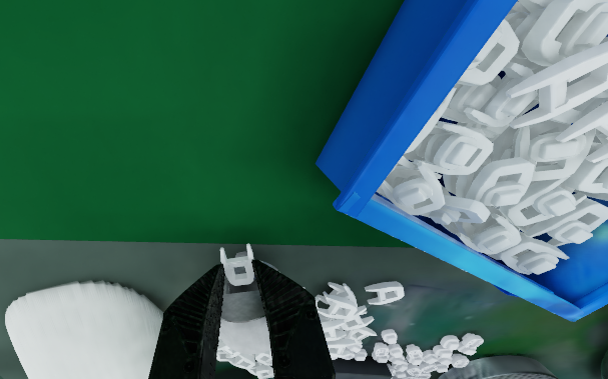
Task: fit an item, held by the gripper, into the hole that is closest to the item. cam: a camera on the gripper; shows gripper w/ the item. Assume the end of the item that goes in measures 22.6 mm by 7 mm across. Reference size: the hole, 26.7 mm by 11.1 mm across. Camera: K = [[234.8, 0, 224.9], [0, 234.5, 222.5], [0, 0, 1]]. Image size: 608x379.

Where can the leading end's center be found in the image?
[242, 282]
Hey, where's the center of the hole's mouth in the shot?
[243, 286]
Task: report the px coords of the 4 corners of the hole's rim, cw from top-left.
[226, 283], [261, 278], [262, 289], [225, 294]
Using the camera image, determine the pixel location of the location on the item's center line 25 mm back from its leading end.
[236, 253]
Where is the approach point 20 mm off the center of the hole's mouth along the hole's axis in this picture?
[238, 266]
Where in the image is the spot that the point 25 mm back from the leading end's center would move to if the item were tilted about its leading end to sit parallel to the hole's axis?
[235, 257]
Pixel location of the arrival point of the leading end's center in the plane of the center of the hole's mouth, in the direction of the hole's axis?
[243, 284]
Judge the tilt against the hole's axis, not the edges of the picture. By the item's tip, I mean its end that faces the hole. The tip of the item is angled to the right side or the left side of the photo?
It is angled to the left side.
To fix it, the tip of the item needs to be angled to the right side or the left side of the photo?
It needs to be angled to the right side.
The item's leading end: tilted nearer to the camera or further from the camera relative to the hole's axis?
nearer
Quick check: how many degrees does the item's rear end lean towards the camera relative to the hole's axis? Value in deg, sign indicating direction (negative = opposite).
-9.1
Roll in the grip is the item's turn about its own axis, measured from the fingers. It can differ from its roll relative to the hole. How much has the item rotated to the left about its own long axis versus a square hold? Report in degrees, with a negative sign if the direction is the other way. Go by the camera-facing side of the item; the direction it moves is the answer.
0.0
